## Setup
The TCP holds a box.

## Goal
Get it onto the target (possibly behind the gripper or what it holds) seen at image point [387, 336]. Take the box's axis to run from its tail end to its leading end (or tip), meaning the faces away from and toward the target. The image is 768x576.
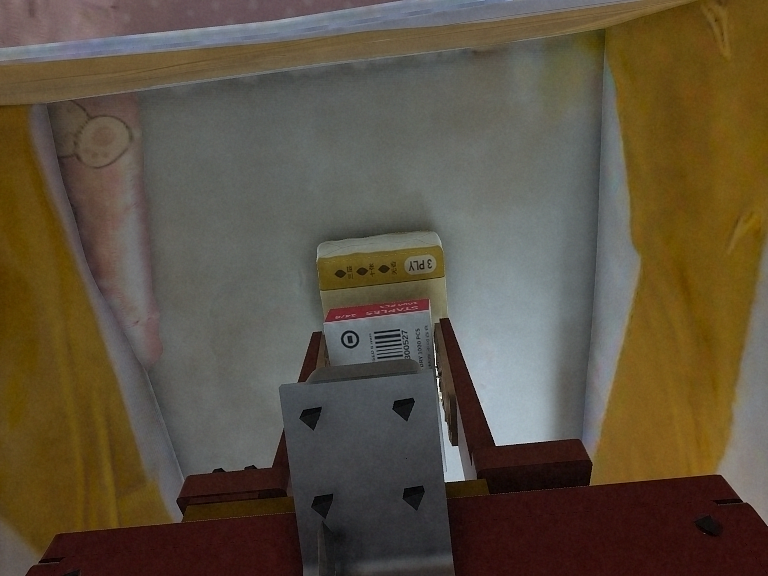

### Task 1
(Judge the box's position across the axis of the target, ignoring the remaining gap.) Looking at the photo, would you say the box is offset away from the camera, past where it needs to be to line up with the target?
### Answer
Yes

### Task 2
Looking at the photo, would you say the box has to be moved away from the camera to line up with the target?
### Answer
No

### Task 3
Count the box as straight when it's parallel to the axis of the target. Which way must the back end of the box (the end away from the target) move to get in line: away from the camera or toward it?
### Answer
Away from the camera
